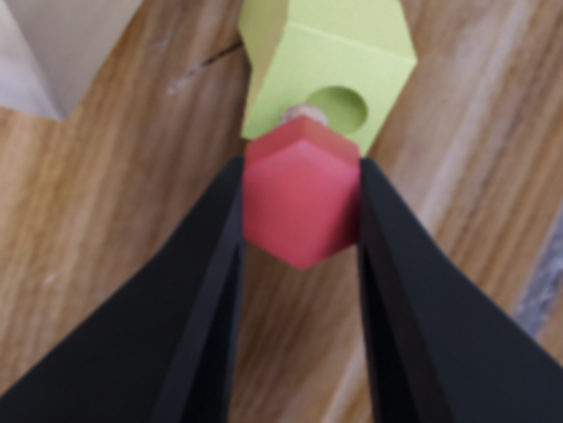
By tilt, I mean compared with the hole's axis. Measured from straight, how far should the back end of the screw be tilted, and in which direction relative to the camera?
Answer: 18°, away from the camera
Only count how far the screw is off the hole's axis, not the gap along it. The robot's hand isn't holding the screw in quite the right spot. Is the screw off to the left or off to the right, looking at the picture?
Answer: It's off to the left.
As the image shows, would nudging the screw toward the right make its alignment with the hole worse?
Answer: No
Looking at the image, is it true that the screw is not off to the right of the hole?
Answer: Yes
